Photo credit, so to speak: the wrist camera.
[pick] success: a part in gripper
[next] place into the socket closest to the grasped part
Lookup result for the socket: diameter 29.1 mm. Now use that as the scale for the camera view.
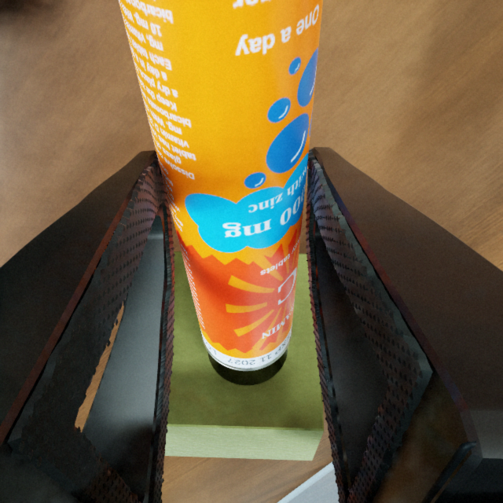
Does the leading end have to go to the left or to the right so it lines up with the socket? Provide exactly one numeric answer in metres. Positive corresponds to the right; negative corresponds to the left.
-0.0002

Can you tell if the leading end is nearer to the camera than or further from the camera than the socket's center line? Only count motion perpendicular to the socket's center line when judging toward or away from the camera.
nearer

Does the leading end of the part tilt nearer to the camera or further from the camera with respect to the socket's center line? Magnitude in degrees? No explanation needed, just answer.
nearer, 1 deg
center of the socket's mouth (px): (247, 345)
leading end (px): (246, 327)
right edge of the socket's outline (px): (287, 342)
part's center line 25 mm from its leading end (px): (243, 286)
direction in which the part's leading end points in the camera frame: [0.03, 0.57, 0.82]
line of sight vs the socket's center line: 23 deg
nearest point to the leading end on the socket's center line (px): (244, 311)
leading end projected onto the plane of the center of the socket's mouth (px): (249, 360)
